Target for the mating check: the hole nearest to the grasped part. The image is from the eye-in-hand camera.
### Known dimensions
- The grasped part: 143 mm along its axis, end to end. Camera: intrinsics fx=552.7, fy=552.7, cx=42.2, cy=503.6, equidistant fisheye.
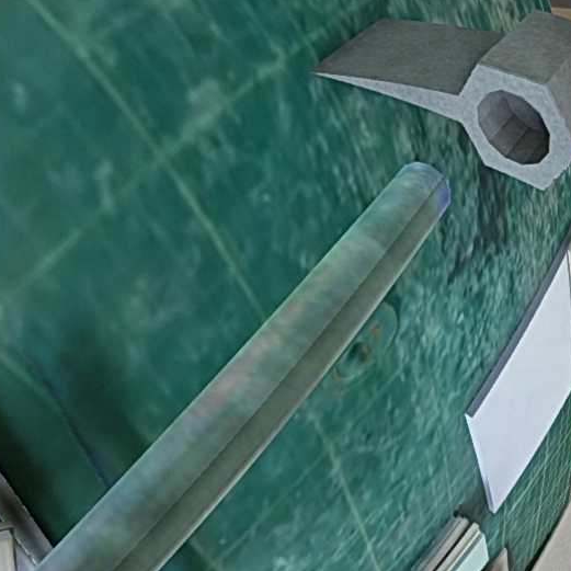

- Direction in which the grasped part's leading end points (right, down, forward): [0.69, -0.72, 0.08]
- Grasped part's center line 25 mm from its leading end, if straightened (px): (345, 271)
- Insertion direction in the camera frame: [0.71, -0.69, -0.16]

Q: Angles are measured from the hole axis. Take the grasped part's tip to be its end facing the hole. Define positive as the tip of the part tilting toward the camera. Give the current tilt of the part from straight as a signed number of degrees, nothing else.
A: -13

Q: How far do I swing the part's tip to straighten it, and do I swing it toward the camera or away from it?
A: 13°, toward the camera
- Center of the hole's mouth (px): (513, 128)
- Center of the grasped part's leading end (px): (427, 184)

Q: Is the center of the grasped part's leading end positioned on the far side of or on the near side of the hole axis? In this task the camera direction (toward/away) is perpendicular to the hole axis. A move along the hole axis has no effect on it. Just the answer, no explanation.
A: Far side

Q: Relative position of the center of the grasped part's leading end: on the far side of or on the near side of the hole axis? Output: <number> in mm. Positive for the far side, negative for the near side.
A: 3.9
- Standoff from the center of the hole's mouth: 25.0 mm
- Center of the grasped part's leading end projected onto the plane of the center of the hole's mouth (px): (485, 121)

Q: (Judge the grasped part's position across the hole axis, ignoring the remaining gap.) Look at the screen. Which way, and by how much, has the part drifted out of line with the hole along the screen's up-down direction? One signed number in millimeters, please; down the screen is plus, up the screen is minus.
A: -4.4 mm
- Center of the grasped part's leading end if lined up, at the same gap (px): (457, 193)
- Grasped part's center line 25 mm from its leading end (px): (367, 260)
